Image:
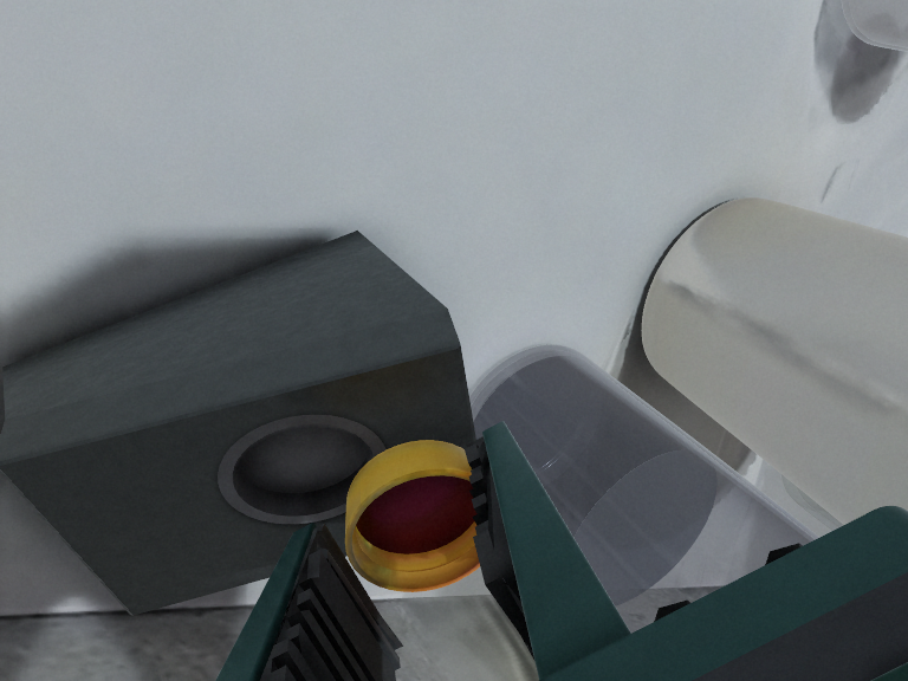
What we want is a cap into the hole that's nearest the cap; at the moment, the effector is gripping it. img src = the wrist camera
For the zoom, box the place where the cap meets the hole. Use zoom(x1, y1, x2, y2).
zoom(160, 151, 690, 681)
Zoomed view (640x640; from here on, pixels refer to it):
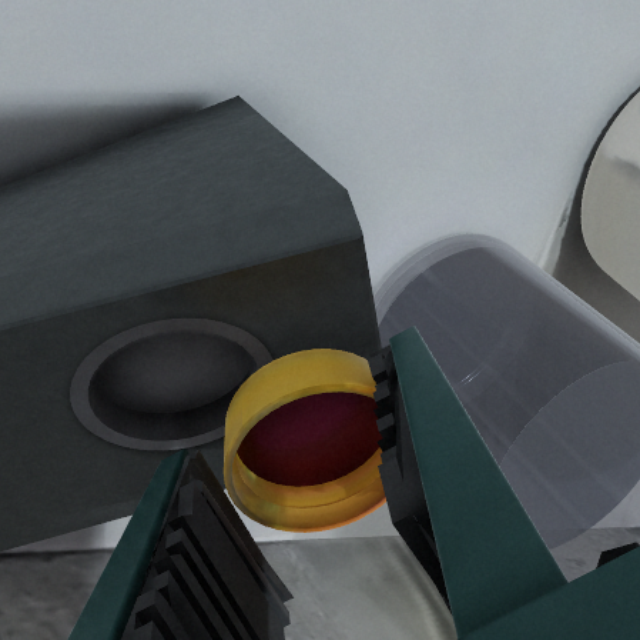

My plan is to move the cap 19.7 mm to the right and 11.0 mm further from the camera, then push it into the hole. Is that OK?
No. That move goes the wrong way. Tilt the cap's back end 12 deg further from the camera, pivoting on its leading end. Move the cap 19.7 mm to the left and 11.0 mm further from the camera. Then slide it straight in.
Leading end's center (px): [309, 413]
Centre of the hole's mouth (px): [175, 388]
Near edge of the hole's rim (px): [162, 332]
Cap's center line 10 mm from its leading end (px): [322, 462]
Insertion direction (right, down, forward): [-0.23, -0.65, 0.73]
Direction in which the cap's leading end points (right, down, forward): [-0.22, -0.48, 0.85]
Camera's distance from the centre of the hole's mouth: 15.2 cm
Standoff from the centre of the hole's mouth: 18.4 mm
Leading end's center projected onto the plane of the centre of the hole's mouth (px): [288, 322]
